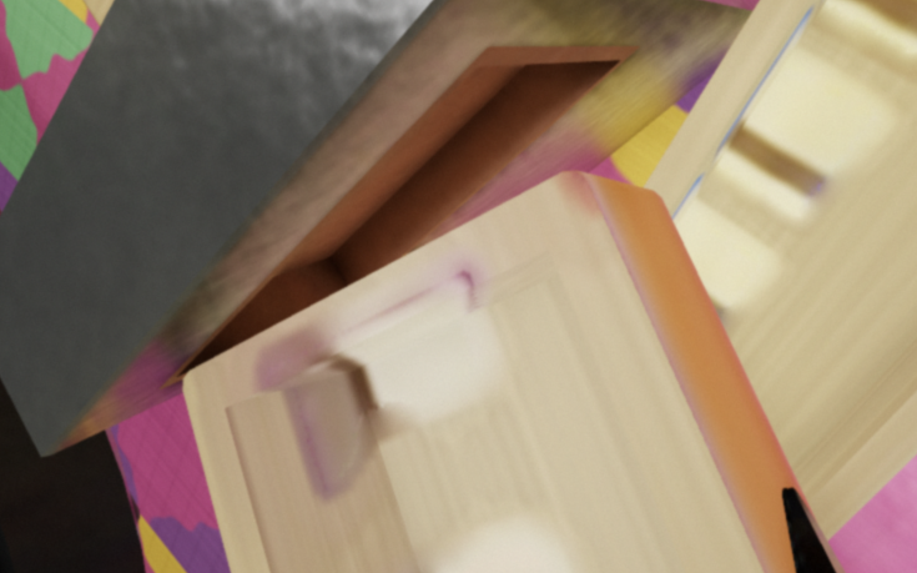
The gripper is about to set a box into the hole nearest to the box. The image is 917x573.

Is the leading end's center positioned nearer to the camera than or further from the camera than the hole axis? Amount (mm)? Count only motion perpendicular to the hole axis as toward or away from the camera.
3.3 mm further

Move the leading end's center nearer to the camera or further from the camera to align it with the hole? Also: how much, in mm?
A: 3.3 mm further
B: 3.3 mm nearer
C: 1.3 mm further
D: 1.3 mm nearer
B

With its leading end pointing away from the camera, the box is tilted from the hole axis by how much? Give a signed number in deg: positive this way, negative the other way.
3

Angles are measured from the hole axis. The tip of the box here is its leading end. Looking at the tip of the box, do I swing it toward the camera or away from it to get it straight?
Toward

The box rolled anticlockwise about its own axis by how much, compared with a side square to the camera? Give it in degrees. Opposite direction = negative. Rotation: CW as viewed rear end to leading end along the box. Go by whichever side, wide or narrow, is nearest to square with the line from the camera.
31

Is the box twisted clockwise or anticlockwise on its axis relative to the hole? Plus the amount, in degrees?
11° clockwise

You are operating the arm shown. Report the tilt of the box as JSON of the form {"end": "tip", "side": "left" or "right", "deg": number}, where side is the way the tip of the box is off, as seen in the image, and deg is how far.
{"end": "tip", "side": "right", "deg": 13}

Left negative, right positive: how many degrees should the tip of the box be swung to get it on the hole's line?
-13°
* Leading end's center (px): [425, 277]
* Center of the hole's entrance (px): [395, 220]
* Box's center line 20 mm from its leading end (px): [468, 394]
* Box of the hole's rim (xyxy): [175, 60, 621, 377]
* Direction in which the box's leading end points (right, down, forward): [-0.37, -0.89, 0.25]
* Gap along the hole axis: 10.0 mm
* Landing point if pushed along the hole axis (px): [392, 227]
